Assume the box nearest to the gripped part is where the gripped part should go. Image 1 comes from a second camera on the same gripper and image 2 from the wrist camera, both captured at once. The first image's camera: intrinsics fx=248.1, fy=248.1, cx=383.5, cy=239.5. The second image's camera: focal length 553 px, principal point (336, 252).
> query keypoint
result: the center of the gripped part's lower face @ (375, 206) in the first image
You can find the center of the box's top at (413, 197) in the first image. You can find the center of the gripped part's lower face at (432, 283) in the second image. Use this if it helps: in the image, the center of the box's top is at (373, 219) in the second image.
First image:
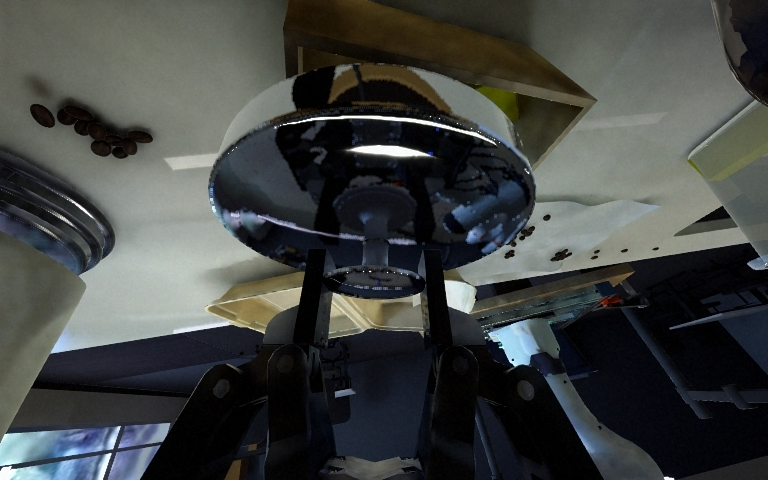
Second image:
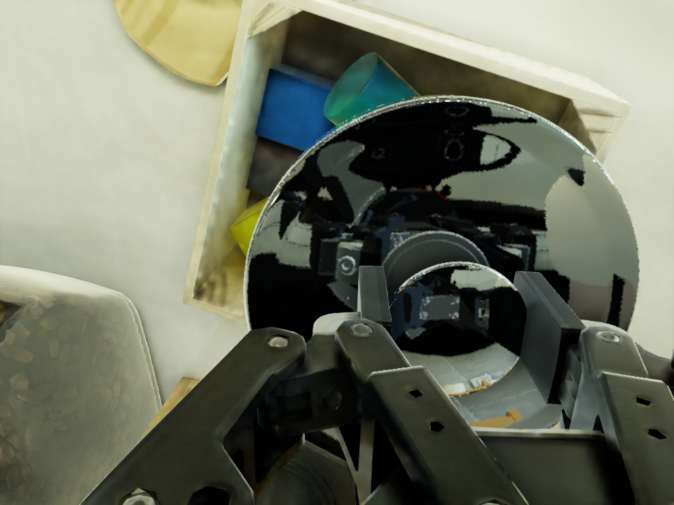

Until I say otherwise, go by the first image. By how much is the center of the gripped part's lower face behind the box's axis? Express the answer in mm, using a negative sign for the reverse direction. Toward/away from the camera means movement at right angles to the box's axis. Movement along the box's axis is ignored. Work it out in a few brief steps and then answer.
The first image: leading end at (375, 206), box at (413, 197)
The second image: leading end at (432, 283), box at (373, 219)
Let g be the gap along the axis, d the offset away from the first image's camera, and s the offset to the right in the first image
s ≈ -20.1 mm
In the first image it looks -1.6 mm out along the axis: 0.75 g + 0.66 d + 0.06 s = -1.6
In the second image it looks 15.0 mm out along the axis: 0.38 g - 0.84 d + 0.39 s = 15.0
Solving: g = 16.7 mm, d = -19.6 mm
Answer: -19.6

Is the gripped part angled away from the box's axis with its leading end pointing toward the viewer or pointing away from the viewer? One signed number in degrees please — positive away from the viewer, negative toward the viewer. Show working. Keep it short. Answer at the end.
Leading end at (375, 206)
30 mm back along its center line: (375, 265)
If it were straight, that would be at (386, 260)
The difference has a component of 3.5 px away from the viewer
At about 1.19 px/mm, that's 3.5 / 1.19 = 2.9 mm
Its back end leans asin(2.9 / 30) = 6° that way, so its leading end points toward the viewer
Answer: -6

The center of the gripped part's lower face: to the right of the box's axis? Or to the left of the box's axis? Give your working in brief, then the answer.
Leading end at (375, 206), box at (413, 197)
Gap along the axis ≈ 16.6 mm
Pushed straight on, it lands at (371, 182)
Its miss has a component of 37.1 px to the left
Scale that way ≈ 1.85 px/mm
Offset = 37.1 / 1.85 = 20.1 mm
Answer: left

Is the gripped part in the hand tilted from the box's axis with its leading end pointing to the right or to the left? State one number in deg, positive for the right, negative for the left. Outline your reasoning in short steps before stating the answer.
Leading end at (375, 206)
30 mm back along its center line: (375, 265)
If it were straight, that would be at (386, 260)
The difference has a component of 13.3 px to the left
At about 2.38 px/mm, that's 13.3 / 2.38 = 5.6 mm
Its back end leans asin(5.6 / 30) = 11° that way, so its leading end points to the right
Answer: 11

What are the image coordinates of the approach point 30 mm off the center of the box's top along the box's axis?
(427, 240)

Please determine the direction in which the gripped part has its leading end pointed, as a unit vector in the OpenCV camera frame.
[0.00, -0.90, 0.44]

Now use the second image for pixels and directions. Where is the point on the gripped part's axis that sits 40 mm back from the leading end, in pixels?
(454, 333)

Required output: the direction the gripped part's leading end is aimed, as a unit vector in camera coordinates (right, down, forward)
[0.01, -0.30, 0.95]

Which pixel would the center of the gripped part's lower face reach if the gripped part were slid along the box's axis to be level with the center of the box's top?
(433, 262)

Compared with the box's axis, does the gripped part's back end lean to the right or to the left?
right

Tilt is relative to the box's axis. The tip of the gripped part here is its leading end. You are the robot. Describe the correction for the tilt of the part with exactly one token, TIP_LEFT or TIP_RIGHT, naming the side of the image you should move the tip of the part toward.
TIP_RIGHT

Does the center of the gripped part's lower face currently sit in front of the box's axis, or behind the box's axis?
behind

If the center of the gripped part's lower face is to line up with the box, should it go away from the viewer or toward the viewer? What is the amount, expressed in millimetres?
toward, 13.4 mm
